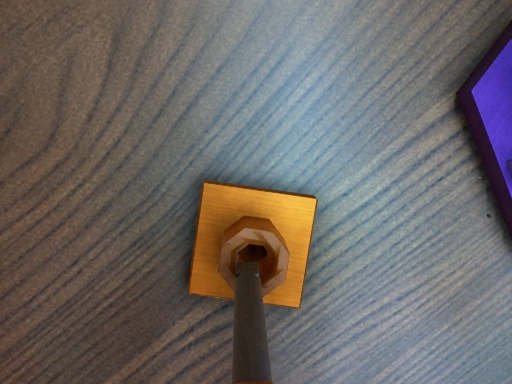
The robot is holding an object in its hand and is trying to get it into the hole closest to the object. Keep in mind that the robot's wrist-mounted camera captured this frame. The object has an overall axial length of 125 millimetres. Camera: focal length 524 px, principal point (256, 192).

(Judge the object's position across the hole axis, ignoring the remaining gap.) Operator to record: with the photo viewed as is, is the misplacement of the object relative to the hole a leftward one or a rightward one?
Leftward

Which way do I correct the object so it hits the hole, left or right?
right

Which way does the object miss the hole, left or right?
left

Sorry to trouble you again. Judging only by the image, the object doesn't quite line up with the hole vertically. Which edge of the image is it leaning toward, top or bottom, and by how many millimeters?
Bottom, 2.2 mm

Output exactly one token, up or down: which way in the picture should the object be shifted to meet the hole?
up

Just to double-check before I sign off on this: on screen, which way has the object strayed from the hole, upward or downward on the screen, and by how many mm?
Downward, 2.2 mm

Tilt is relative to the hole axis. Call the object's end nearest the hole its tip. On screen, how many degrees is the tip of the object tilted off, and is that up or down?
4°, up

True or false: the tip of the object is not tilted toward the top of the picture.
False

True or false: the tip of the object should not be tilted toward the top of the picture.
True
